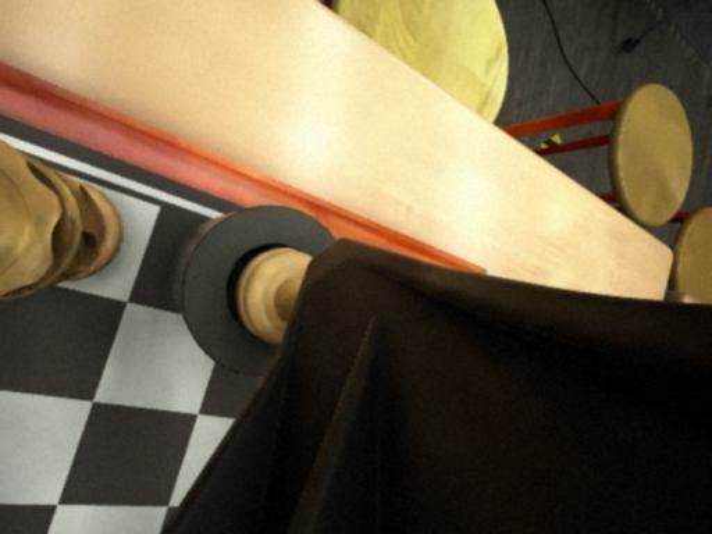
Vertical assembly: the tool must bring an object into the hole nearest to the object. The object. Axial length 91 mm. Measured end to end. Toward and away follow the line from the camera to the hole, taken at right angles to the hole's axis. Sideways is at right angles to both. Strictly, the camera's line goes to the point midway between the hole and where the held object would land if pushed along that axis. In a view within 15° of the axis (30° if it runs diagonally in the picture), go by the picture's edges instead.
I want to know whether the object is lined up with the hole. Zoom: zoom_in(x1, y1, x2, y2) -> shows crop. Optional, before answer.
zoom_in(190, 170, 400, 380)
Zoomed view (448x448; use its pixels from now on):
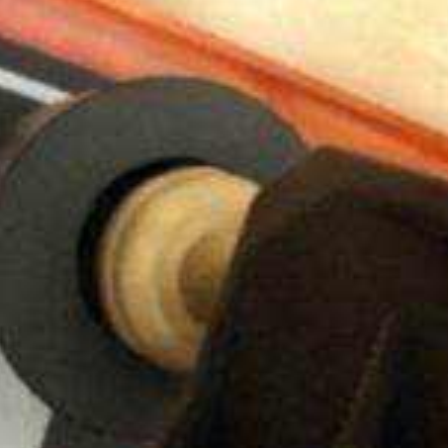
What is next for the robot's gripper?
Swing the object's back end 4.9 deg toward the camera, pivoting on its leading end. Move the object 1.6 mm toward the camera. Then push it straight in.
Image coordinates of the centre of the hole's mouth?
x=180, y=260
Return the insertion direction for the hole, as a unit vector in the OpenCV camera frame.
[-0.47, -0.06, 0.88]
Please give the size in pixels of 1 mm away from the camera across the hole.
6.3
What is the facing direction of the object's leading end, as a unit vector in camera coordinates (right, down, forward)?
[-0.54, -0.08, 0.84]
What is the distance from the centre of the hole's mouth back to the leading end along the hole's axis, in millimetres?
1.5 mm
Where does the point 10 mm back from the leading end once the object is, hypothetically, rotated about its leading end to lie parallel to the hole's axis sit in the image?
x=213, y=276
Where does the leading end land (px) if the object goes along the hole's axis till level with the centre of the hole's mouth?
x=189, y=265
